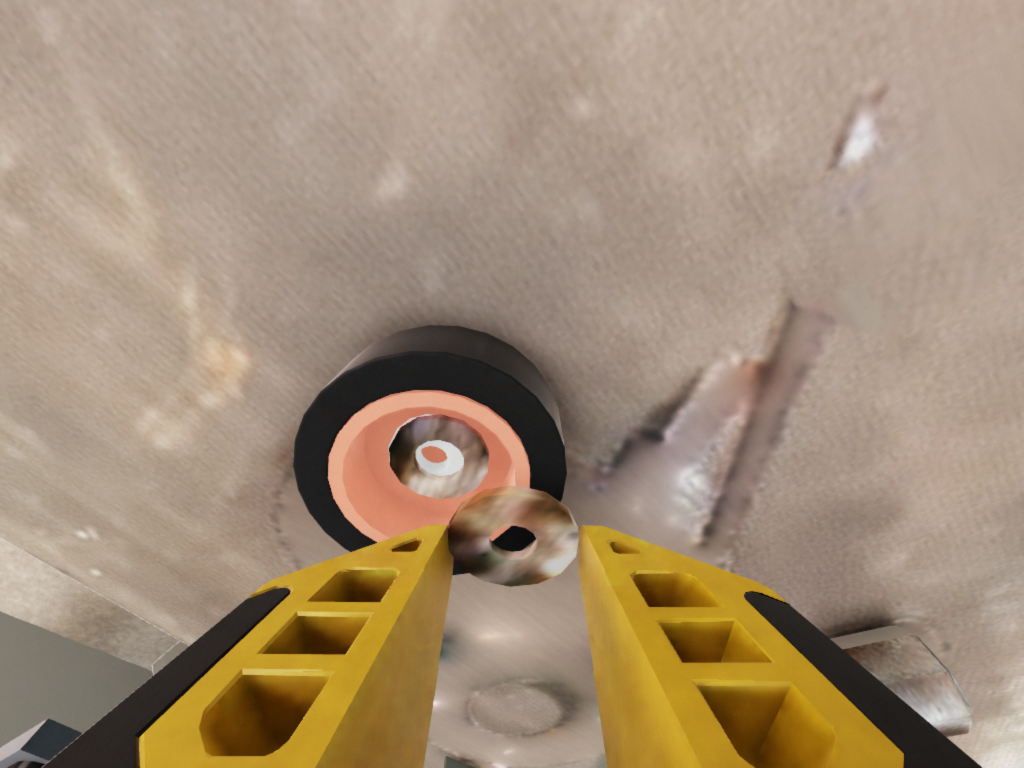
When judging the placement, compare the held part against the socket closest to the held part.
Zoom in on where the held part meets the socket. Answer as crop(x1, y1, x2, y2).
crop(120, 158, 730, 768)
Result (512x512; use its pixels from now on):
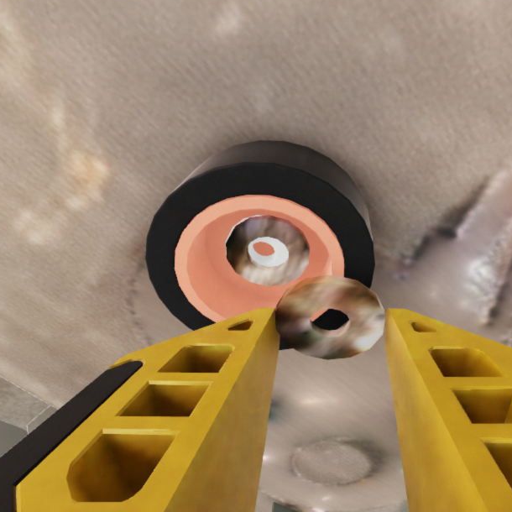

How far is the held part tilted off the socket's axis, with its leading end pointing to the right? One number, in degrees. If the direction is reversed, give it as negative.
-1

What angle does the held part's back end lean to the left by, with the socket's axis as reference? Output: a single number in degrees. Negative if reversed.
-1

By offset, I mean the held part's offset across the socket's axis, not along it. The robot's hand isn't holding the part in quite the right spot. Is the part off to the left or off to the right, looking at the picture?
It's off to the right.

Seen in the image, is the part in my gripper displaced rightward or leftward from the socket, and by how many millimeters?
Rightward, 22.0 mm

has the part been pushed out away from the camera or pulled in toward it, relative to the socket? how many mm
pushed out away from the camera, 2.0 mm

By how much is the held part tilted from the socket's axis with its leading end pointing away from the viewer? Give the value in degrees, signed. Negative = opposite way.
0

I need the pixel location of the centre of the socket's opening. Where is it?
(259,273)

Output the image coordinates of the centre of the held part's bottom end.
(329,316)

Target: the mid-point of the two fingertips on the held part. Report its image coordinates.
(330,322)

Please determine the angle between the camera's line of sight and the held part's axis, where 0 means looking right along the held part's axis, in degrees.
48

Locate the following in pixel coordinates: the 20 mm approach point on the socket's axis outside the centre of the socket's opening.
(242,328)

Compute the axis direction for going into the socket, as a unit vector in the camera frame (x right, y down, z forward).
[0.02, -0.44, 0.90]

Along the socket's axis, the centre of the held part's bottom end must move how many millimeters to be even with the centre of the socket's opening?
10.6 mm

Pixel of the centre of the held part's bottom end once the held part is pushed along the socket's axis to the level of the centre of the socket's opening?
(330,289)

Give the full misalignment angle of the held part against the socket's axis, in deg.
1
